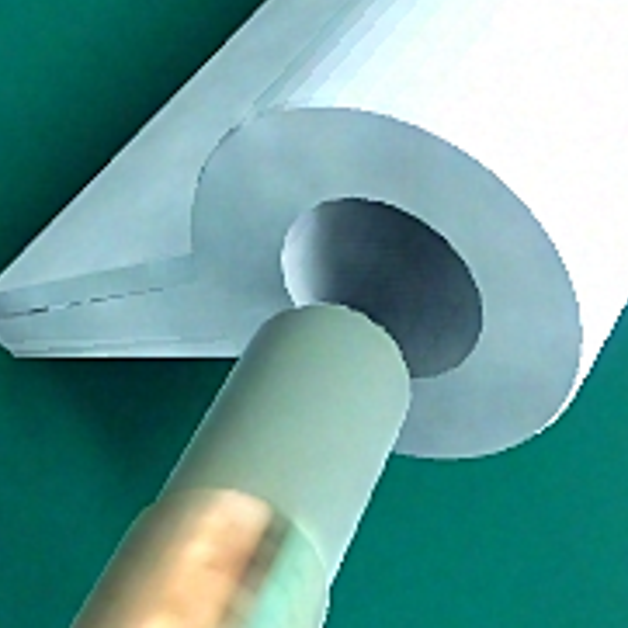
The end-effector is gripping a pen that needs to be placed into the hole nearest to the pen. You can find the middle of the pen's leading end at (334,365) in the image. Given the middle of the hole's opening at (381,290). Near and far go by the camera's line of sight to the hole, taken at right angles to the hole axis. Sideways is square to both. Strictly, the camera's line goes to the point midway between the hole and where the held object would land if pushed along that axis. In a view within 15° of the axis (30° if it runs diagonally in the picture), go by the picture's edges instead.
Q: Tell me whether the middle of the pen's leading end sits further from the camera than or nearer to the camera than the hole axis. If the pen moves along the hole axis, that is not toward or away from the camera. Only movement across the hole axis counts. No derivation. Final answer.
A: Further
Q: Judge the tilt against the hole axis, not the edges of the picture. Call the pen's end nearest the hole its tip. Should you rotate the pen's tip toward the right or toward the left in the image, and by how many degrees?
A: Toward the right, 5°
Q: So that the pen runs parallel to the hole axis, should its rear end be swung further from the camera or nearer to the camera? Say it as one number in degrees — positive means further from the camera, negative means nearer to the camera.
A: 9
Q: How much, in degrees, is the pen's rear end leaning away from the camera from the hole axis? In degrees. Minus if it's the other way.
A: -9
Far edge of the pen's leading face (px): (296,420)
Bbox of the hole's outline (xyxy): [282, 197, 483, 378]
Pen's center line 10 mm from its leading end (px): (278,474)
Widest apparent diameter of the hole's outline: 219 px
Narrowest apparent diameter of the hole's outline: 155 px
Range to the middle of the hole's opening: 12.2 cm
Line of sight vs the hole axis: 46 degrees
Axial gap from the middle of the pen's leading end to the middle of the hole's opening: 3.5 mm
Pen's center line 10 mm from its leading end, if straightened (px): (251,481)
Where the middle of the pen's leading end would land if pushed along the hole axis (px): (361,327)
